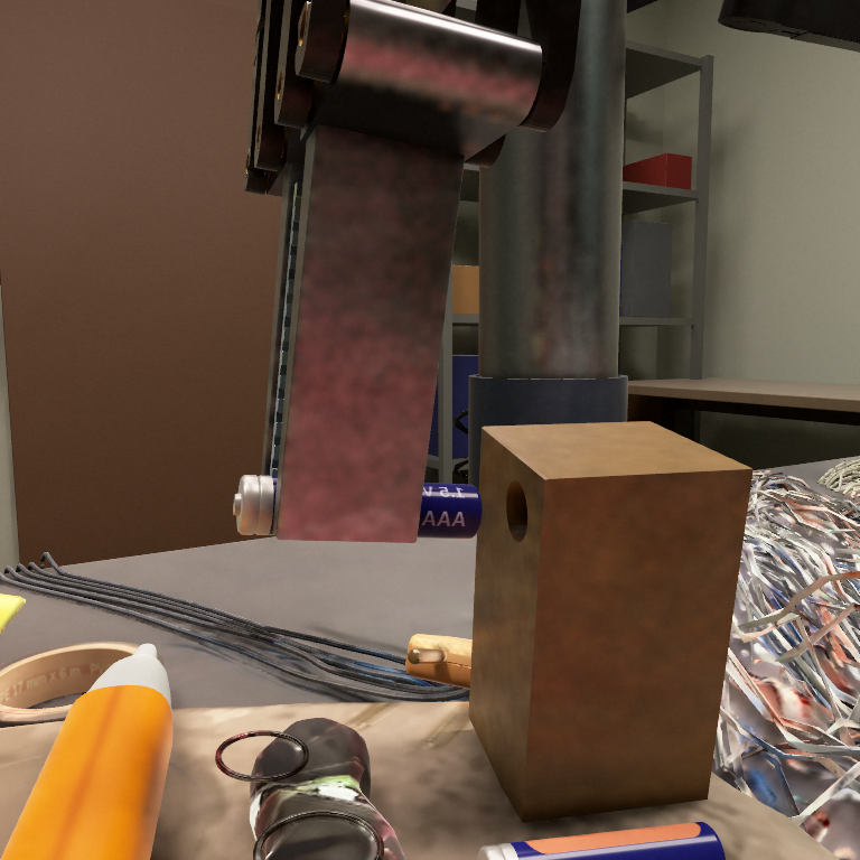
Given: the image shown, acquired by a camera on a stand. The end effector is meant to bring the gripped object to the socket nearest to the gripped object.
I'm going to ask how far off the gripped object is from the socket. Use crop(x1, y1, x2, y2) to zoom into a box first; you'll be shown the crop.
crop(410, 400, 600, 590)
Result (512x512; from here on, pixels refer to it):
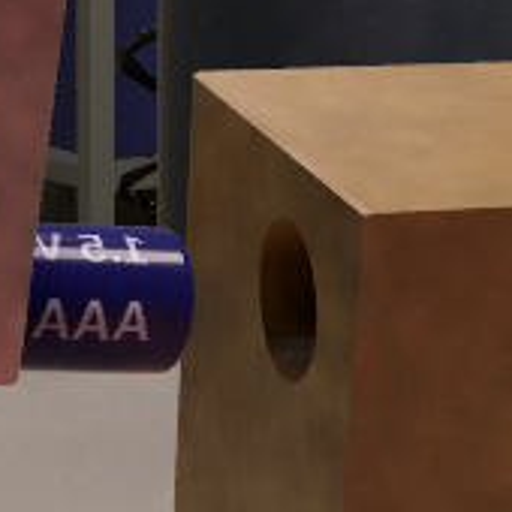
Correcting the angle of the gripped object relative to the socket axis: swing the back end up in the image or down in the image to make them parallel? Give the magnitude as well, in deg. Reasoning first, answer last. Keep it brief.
Leading end at (169, 300)
10 mm back along its center line: (36, 296)
If it were straight, that would be at (32, 308)
The difference has a component of 11.7 px up in the image
At about 14.43 px/mm, that's 11.7 / 14.43 = 0.8 mm
Its back end leans asin(0.8 / 10) = 5° that way, so its leading end points down in the image
Answer: Down, 5°
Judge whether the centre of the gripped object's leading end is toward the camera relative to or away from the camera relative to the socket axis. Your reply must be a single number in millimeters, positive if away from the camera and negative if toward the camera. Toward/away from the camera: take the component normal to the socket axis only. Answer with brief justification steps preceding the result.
Leading end at (169, 300), socket at (286, 299)
Gap along the axis ≈ 11.0 mm
Pushed straight in, it lands at (315, 292)
Its miss has a component of 29.4 px toward the camera
Scale that way ≈ 4.65 px/mm
Offset = 29.4 / 4.65 = 6.3 mm
Answer: -6.3
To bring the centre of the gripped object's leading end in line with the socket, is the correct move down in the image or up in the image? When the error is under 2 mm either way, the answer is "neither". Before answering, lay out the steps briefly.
Leading end at (169, 300), socket at (286, 299)
Gap along the axis ≈ 11.0 mm
Pushed straight in, it lands at (315, 292)
Its miss has a component of 5.9 px up in the image
Scale that way ≈ 13.63 px/mm
Offset = 5.9 / 13.63 = 0.4 mm
Answer: neither
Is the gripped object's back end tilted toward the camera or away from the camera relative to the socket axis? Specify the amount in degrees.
Toward, 7°
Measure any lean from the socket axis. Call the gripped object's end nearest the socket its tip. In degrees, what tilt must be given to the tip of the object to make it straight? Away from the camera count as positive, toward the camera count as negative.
-7°
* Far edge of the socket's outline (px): (259, 301)
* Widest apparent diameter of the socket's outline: 168 px
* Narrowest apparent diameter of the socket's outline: 56 px
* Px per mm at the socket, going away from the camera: 4.5
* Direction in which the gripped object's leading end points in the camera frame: [0.94, 0.06, 0.33]
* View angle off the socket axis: 70°
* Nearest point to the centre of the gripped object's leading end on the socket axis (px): (146, 308)
